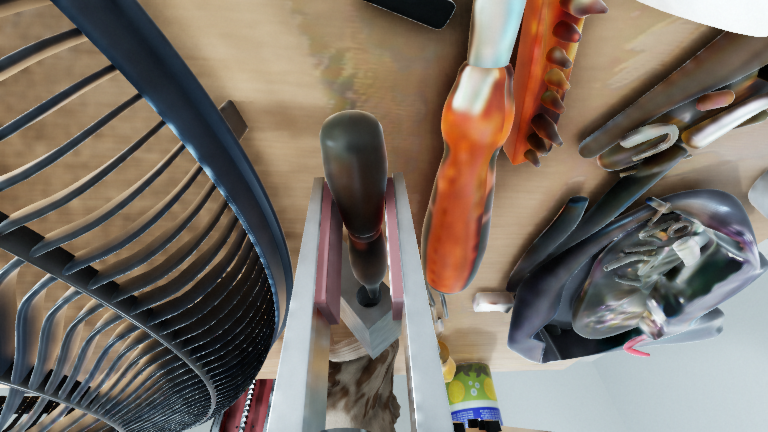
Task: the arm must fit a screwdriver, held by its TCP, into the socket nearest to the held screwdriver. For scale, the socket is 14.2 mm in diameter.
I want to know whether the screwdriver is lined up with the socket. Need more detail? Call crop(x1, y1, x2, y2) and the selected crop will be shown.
crop(320, 230, 420, 330)
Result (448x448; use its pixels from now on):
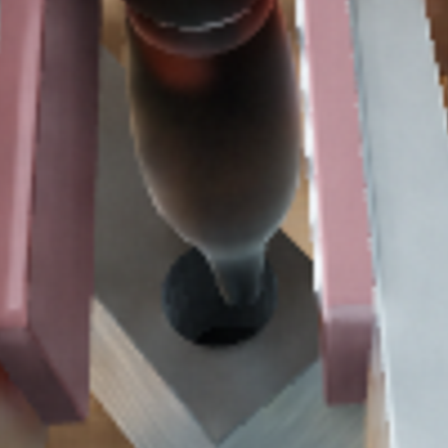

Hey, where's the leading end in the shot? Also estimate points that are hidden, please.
(241, 293)

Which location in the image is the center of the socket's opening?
(220, 292)

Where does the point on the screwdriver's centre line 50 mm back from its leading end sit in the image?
(208, 46)

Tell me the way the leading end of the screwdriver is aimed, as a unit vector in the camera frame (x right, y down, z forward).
[0.03, 0.66, 0.75]

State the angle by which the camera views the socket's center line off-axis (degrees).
29 degrees

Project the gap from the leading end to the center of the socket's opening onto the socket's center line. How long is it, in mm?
0.1 mm

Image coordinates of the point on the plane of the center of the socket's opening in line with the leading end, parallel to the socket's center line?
(241, 293)

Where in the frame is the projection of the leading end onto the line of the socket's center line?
(220, 291)

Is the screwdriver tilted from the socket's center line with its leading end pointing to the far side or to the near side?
far side

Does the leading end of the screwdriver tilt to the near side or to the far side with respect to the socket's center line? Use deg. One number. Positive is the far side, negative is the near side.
+3

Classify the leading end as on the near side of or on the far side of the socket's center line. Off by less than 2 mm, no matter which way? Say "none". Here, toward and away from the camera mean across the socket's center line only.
none

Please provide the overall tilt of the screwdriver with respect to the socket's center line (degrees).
3 degrees
